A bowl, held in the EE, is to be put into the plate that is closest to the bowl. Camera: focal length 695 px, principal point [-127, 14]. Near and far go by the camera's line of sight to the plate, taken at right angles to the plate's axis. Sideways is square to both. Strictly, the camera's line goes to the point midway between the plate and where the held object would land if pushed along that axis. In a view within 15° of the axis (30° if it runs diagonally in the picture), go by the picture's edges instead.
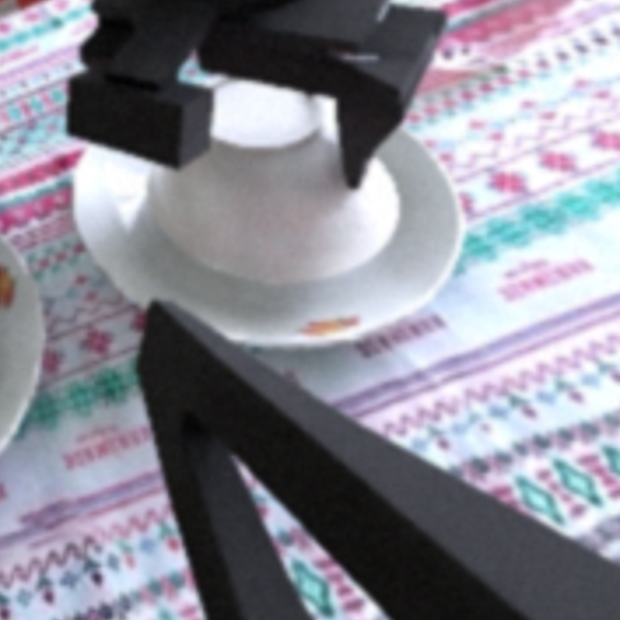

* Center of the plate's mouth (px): [242, 186]
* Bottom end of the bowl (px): [263, 190]
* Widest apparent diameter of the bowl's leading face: 252 px
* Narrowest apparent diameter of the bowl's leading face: 165 px
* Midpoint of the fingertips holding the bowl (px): [255, 155]
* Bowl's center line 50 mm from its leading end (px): [256, 117]
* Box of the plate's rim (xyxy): [75, 81, 457, 339]
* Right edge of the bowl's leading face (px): [395, 193]
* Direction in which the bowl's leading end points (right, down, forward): [0.33, 0.82, 0.47]
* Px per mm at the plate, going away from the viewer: 1.5
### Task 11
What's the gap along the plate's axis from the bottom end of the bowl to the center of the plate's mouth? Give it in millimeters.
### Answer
Can't tell exactly at this size: about 0 to 21 mm. A closer look would help.
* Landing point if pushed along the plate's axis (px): [263, 195]
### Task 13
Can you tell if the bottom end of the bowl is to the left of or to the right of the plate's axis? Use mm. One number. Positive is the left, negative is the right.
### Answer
-9.2
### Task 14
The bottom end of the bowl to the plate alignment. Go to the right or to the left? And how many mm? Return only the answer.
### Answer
Left, 9.2 mm
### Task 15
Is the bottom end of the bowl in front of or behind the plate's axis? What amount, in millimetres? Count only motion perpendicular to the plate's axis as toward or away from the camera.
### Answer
Unclear from this view: somewhere between 14.0 mm in front and 3.0 mm in front. I'd look again from closer, or from another side.
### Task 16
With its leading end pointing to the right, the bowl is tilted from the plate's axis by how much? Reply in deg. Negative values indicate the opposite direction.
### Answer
-1
